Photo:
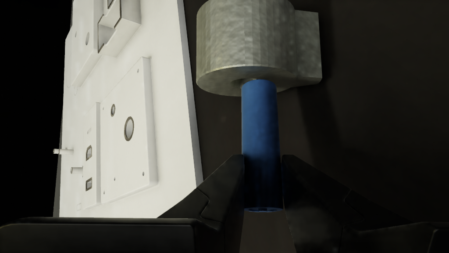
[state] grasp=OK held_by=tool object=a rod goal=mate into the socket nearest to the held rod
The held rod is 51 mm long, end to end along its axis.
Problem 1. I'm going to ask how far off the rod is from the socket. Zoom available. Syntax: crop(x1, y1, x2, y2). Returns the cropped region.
crop(160, 40, 360, 240)
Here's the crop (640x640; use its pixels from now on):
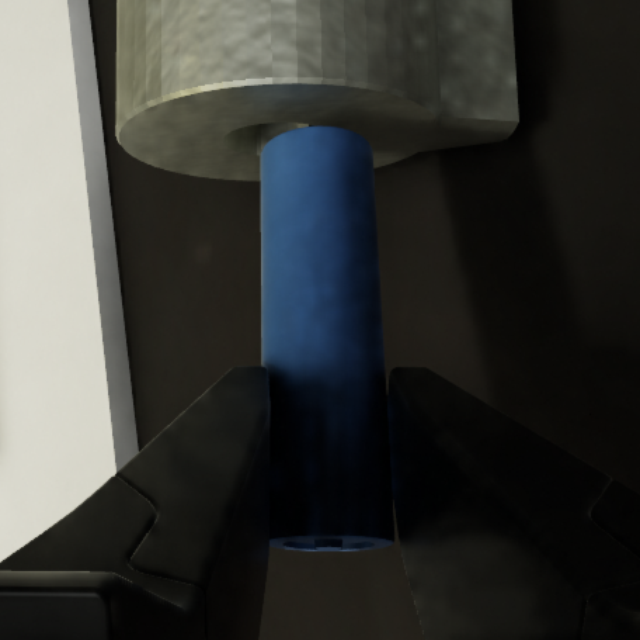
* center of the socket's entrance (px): (277, 140)
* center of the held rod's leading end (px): (315, 147)
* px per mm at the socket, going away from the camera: 2.1
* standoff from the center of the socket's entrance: 3.5 mm
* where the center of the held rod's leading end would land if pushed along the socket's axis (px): (315, 121)
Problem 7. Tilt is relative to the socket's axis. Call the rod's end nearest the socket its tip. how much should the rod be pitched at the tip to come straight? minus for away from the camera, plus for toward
+13°
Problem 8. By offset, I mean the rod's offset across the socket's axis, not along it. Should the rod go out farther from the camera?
Yes
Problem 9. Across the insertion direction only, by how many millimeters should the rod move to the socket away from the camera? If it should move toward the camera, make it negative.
+7.4 mm
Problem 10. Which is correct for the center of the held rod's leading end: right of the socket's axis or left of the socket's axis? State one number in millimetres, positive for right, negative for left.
5.2
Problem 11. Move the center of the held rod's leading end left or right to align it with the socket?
left
